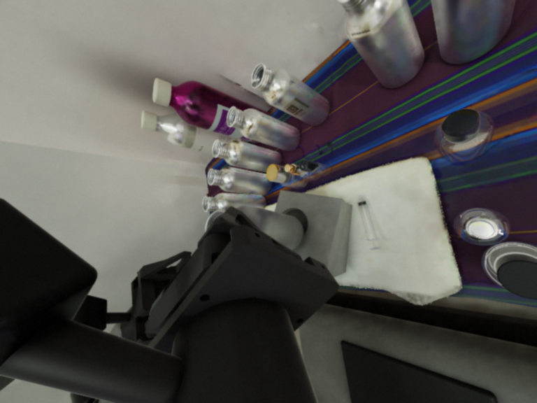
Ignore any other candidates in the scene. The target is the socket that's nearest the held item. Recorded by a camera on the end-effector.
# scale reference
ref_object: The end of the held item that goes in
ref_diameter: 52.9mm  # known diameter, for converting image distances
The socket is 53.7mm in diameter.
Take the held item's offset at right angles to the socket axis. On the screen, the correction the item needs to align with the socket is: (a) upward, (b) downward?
(a) upward
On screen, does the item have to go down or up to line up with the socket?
Up
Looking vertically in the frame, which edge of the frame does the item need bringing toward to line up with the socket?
The top edge
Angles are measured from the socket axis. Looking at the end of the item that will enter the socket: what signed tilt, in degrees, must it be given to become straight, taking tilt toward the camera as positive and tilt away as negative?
4°
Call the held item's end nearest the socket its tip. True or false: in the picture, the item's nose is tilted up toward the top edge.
True
